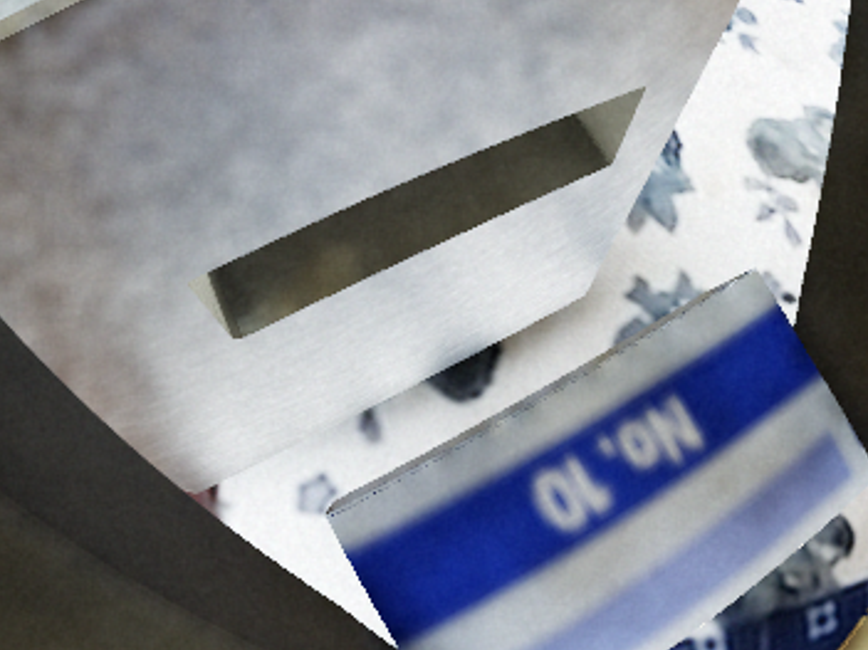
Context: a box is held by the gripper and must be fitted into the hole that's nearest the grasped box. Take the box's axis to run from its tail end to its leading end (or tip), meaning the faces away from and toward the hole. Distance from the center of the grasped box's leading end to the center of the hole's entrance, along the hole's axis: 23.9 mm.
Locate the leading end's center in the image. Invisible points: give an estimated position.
(546,388)

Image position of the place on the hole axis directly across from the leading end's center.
(544,393)

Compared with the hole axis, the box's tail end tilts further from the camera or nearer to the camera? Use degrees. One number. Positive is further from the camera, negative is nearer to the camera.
+11

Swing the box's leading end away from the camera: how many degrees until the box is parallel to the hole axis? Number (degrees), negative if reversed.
+11

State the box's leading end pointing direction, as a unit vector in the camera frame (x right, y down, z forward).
[-0.49, -0.86, 0.12]

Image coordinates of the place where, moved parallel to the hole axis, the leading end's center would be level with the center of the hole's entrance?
(433,200)

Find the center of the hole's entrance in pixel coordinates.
(435,211)

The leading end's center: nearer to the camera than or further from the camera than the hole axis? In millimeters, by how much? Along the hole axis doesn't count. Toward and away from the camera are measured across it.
nearer, 2.7 mm

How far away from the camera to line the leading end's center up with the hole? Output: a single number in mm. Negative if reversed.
+2.7

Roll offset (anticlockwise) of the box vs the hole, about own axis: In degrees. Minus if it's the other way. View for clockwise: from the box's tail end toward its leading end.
+1

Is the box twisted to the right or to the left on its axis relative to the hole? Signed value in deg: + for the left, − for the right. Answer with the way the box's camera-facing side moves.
+1

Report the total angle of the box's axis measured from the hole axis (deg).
11°
